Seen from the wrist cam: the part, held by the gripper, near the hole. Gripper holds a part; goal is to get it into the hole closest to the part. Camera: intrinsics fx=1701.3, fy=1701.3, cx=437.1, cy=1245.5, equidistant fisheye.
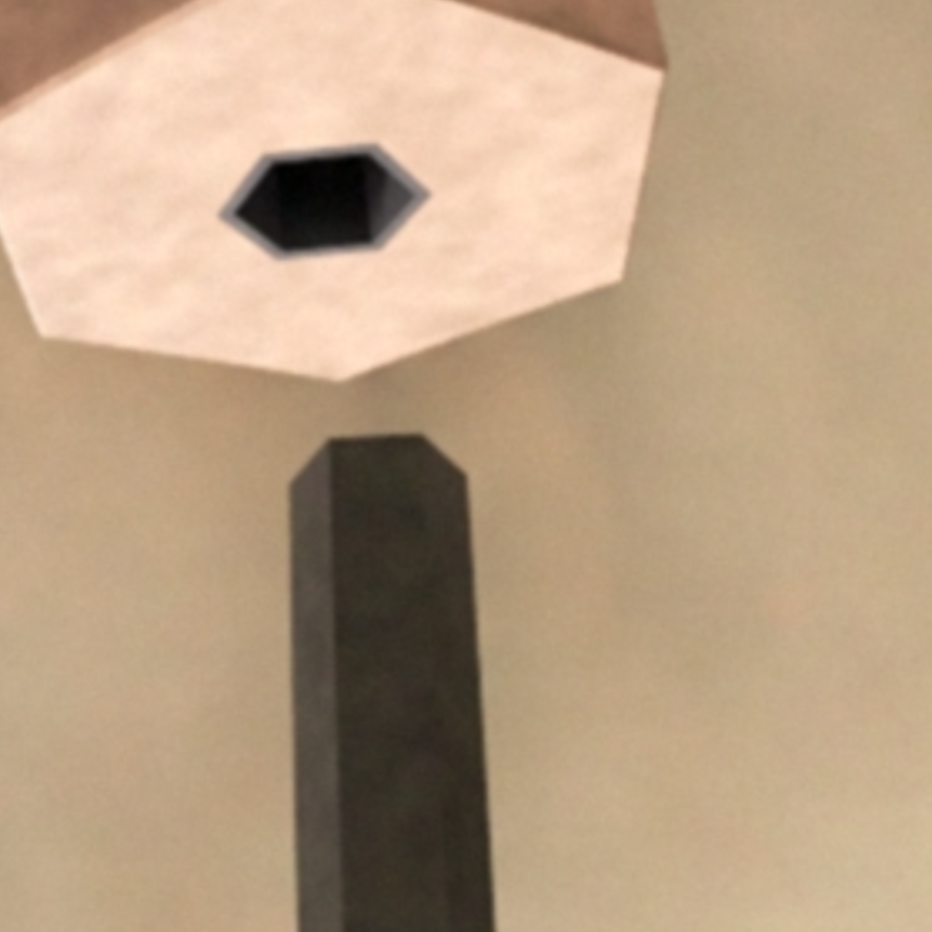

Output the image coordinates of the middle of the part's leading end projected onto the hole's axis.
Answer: (357, 516)
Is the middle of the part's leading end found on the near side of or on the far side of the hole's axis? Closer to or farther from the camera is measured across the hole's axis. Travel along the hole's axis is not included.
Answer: Near side
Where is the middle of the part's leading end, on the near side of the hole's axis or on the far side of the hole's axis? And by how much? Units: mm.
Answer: Near side, 5 mm
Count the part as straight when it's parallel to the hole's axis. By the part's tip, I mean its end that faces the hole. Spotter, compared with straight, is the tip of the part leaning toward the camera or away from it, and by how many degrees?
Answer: Away from the camera, 7°
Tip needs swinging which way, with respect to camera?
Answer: Toward the camera.
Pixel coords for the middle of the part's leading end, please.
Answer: (378, 478)
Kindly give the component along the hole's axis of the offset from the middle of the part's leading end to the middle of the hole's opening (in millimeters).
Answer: 24 mm
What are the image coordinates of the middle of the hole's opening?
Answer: (324, 204)
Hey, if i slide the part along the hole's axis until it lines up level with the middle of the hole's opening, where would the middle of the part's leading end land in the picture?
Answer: (342, 159)
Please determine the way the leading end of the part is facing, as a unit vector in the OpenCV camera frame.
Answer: [-0.05, -0.99, 0.14]
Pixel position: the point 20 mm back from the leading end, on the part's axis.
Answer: (390, 791)
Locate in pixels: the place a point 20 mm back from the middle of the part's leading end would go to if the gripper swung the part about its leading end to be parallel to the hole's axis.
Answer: (413, 805)
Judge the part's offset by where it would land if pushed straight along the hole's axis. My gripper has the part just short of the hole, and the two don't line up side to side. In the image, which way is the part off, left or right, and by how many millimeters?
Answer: Right, 1 mm
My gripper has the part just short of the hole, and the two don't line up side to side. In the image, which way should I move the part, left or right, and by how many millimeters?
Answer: Left, 1 mm
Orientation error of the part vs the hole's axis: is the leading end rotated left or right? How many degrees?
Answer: Right, 3°
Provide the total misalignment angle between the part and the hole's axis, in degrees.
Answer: 8°
